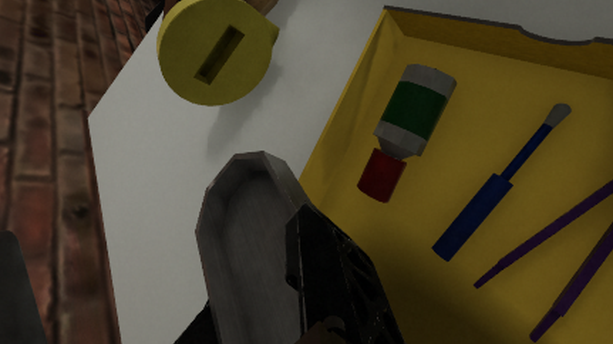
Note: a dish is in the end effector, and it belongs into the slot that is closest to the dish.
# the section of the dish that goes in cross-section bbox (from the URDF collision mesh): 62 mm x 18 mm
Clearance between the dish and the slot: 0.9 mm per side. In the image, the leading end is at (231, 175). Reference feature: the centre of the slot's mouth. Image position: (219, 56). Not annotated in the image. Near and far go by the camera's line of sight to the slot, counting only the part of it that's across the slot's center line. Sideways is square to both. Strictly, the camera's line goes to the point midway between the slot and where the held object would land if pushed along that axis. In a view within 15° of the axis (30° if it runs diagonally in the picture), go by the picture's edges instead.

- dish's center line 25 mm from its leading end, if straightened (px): (244, 207)

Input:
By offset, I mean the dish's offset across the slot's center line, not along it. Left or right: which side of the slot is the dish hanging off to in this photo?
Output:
left

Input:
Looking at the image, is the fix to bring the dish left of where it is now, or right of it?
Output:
The fix is to bring it right.
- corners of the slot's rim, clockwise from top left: (229, 24), (245, 34), (209, 85), (193, 77)
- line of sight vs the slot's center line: 26 degrees

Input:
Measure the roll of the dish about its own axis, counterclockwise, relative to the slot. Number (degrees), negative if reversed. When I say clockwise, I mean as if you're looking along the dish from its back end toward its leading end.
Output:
-2
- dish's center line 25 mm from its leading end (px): (244, 207)
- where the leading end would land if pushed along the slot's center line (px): (189, 74)
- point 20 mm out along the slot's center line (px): (224, 63)

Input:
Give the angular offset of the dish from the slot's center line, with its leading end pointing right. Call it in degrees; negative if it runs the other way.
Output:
1
